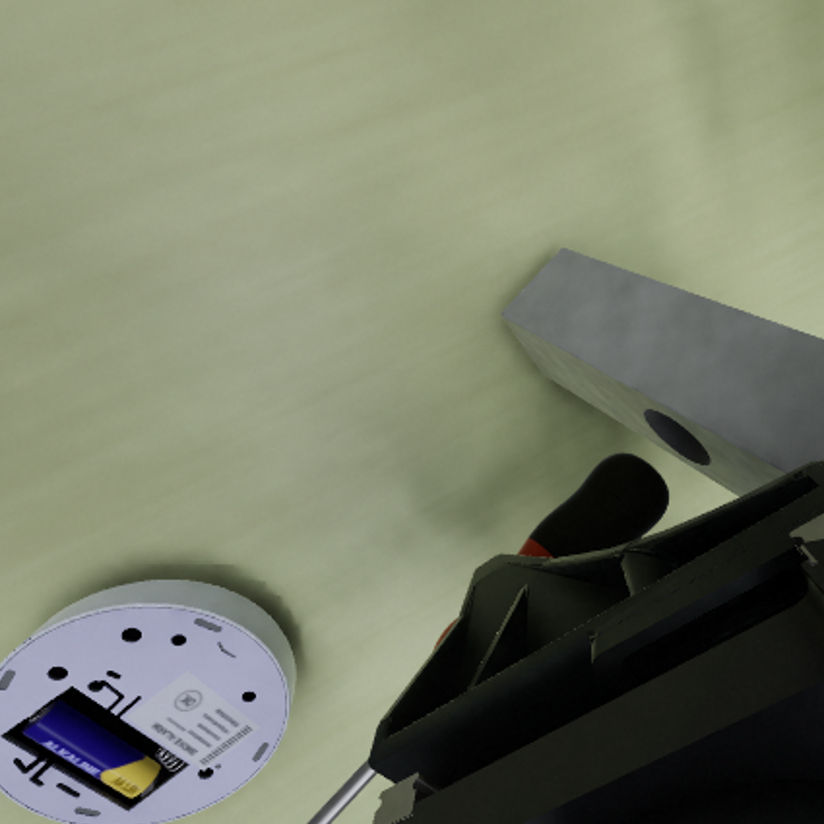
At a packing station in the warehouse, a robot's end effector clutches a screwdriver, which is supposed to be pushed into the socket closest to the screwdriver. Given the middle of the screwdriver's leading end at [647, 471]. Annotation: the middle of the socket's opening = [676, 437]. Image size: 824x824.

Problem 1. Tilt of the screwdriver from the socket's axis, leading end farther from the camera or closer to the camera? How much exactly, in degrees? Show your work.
If it were straight, the screwdriver would be seen about 79° from end-on
It's seen about 69° from end-on
Its rear end leans 79 - 69 = 10° closer to the camera, so its leading end points farther from the camera
Answer: farther, 10 deg
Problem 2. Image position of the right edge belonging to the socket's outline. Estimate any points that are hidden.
[709, 464]
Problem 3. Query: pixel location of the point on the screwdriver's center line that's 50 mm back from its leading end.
[553, 572]
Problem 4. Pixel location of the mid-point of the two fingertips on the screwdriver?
[533, 578]
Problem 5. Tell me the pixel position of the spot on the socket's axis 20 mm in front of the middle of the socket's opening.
[640, 478]
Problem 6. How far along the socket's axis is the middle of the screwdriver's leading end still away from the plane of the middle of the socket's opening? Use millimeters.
16.3 mm
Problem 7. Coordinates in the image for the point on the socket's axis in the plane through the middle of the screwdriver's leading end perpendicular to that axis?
[647, 470]
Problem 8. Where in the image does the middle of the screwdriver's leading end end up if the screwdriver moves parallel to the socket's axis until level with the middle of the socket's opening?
[676, 438]
